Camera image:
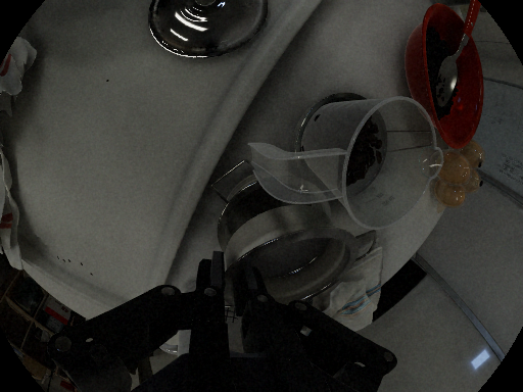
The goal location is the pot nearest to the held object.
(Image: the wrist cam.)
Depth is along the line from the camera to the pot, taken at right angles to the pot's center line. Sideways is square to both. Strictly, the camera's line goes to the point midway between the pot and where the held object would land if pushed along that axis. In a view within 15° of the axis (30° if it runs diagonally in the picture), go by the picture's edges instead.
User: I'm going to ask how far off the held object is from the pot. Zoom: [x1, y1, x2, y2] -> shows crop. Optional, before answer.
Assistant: [190, 130, 390, 330]
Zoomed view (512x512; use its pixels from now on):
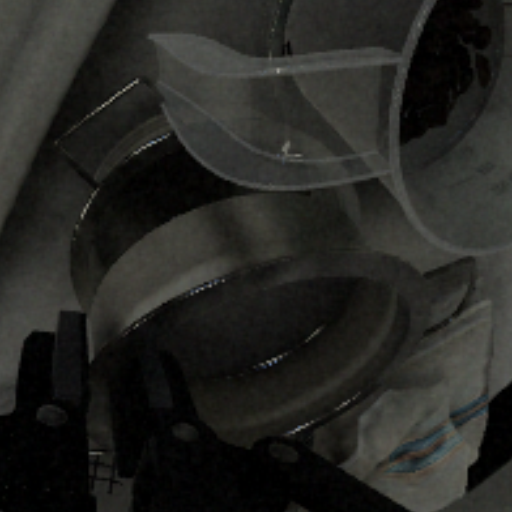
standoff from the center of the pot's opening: 17.4 mm
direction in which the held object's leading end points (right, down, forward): [-0.22, -0.58, 0.78]
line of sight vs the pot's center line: 39°
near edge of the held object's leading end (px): (191, 206)
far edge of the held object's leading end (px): (260, 362)
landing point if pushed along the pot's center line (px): (219, 267)
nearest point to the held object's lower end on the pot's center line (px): (239, 296)
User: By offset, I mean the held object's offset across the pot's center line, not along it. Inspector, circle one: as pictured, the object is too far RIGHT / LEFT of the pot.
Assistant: Left
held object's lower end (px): (233, 301)
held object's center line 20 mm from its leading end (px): (254, 356)
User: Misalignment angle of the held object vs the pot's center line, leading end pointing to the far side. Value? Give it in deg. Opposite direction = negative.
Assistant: -11
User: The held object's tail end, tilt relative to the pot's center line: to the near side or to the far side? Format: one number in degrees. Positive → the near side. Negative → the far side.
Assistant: -11
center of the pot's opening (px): (224, 263)
